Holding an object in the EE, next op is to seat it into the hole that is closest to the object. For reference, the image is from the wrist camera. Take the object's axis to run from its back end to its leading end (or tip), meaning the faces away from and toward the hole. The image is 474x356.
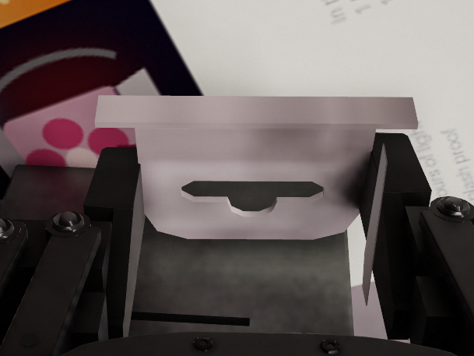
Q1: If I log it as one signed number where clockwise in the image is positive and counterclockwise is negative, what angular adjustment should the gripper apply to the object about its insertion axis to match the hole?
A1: 3°
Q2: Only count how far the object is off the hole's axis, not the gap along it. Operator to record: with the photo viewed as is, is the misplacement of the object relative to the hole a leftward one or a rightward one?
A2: Rightward
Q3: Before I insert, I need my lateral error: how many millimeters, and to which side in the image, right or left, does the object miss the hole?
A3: 21.1 mm, right
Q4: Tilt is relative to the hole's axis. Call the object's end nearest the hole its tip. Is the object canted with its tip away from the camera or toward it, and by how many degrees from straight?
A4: Tip away from the camera, 7°
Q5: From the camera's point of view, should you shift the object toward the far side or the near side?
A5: The near side
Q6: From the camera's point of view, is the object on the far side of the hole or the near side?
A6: The far side
